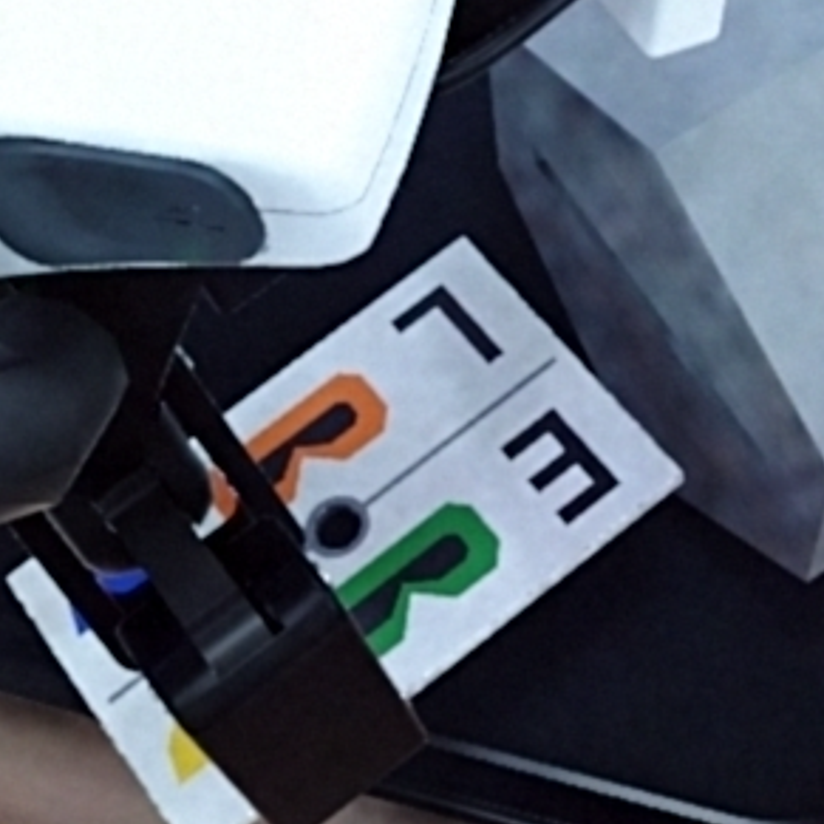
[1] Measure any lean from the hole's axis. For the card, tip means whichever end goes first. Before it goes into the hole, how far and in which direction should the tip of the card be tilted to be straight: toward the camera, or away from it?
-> 2° away from the camera
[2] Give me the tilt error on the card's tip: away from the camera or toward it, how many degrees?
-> Toward the camera, 2°
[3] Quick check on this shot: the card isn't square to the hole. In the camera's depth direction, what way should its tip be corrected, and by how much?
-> Away from the camera, 2°
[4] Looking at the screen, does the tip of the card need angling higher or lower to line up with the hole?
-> Lower
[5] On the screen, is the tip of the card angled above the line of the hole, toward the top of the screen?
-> Yes
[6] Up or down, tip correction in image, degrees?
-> Down 5°
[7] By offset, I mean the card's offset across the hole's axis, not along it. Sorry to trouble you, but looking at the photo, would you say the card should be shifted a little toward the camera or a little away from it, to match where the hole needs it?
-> toward
